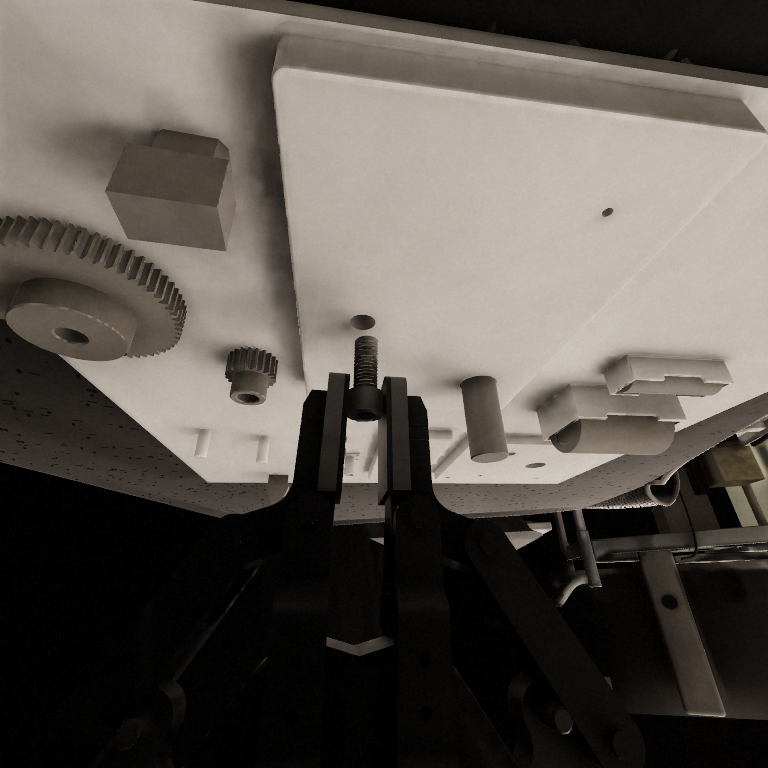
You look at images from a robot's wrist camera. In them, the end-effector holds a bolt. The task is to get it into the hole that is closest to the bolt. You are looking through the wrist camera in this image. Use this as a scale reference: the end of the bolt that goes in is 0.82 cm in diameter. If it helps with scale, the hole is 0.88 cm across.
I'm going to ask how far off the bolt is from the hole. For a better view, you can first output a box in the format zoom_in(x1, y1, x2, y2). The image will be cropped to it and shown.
zoom_in(330, 300, 460, 430)
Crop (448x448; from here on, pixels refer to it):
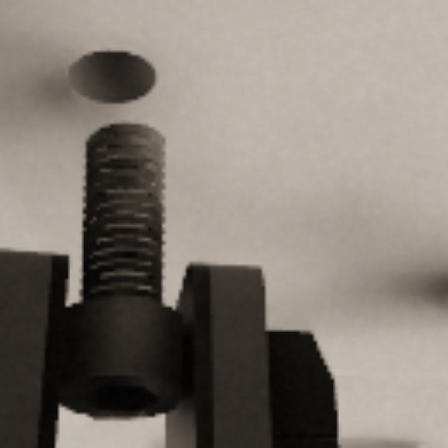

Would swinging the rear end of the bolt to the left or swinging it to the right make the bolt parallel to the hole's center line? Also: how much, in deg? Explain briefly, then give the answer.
Leading end at (125, 141)
20 mm back along its center line: (121, 319)
If it were straight, that would be at (126, 315)
The difference has a component of 5.2 px to the left
At about 10.3 px/mm, that's 5.2 / 10.3 = 0.5 mm
Its rear end leans asin(0.5 / 20) = 1° that way, so its leading end points to the right
Final answer: right, 1 degree

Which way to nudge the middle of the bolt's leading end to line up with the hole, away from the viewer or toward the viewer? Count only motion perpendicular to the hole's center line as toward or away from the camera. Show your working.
Leading end at (125, 141), hole at (111, 78)
Gap along the axis ≈ 5.7 mm
Pushed straight in, it lands at (125, 96)
Its miss has a component of 17.8 px away from the viewer
Scale that way ≈ 5.66 px/mm
Offset = 17.8 / 5.66 = 3.1 mm
Final answer: toward

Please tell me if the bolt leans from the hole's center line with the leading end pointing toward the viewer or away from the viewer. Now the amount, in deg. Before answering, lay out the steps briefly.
Leading end at (125, 141)
20 mm back along its center line: (121, 319)
If it were straight, that would be at (126, 315)
The difference has a component of 4.7 px away from the viewer
At about 4.52 px/mm, that's 4.7 / 4.52 = 1.0 mm
Its rear end leans asin(1.0 / 20) = 3° that way, so its leading end points toward the viewer
Final answer: toward, 3 degrees
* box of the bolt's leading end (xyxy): [85, 121, 165, 161]
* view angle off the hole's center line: 54 degrees
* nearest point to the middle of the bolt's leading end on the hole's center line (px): (111, 124)
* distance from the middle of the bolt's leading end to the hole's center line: 3.5 mm
